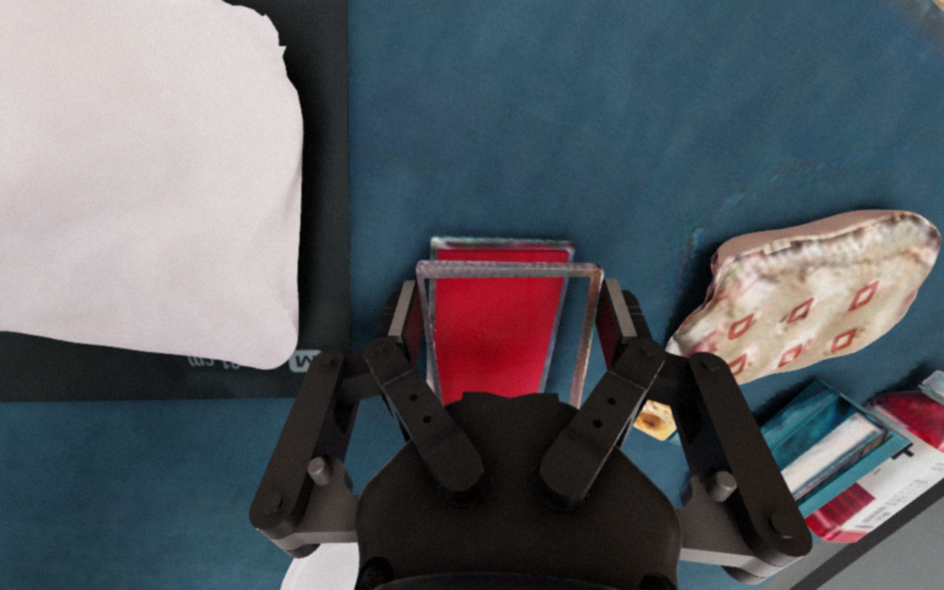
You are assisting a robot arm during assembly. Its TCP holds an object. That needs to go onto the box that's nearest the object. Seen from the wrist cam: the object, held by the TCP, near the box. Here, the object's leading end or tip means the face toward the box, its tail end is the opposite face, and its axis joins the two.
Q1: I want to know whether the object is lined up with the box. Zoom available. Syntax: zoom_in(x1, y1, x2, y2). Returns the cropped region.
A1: zoom_in(300, 140, 740, 580)
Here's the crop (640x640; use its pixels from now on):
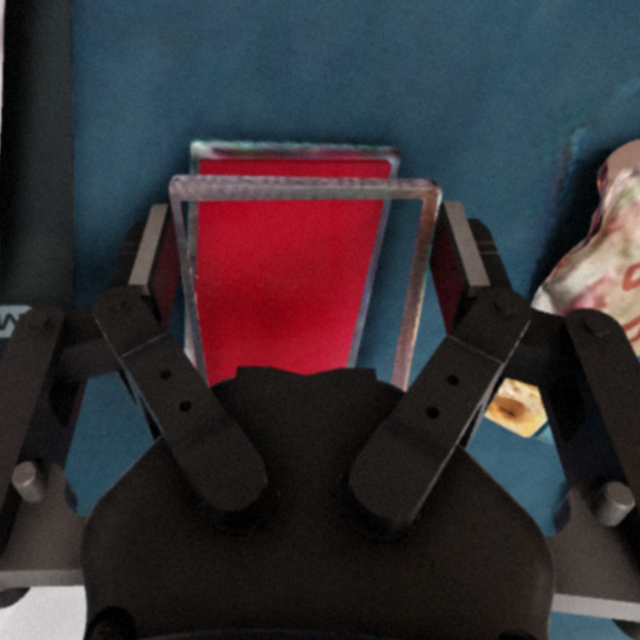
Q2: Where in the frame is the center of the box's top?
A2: (282, 291)
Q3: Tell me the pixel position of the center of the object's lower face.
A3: (302, 327)
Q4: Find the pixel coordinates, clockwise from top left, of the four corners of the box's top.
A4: (200, 161), (393, 162), (343, 387), (190, 399)
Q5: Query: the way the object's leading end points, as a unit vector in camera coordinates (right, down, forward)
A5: [0.05, -0.58, 0.81]
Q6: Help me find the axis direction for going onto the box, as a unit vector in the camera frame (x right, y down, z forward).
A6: [-0.18, -0.48, 0.86]
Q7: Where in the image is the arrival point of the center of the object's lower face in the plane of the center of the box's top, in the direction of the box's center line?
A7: (284, 284)
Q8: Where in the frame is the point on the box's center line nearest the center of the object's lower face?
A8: (300, 335)
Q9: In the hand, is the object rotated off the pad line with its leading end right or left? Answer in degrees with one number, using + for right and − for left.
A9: -1
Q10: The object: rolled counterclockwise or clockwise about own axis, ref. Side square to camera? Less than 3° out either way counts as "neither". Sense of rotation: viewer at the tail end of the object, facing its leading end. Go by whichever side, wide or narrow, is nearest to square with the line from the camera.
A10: neither
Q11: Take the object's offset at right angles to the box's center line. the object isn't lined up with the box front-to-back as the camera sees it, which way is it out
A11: forward, toward the camera
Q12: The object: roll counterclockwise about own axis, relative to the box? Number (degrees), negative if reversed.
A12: 8
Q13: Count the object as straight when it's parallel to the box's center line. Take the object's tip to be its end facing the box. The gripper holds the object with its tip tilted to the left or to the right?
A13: The tip is tilted to the right.
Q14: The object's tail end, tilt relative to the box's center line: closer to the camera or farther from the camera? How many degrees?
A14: Farther, 2°
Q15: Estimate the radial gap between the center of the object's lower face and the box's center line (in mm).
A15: 4 mm
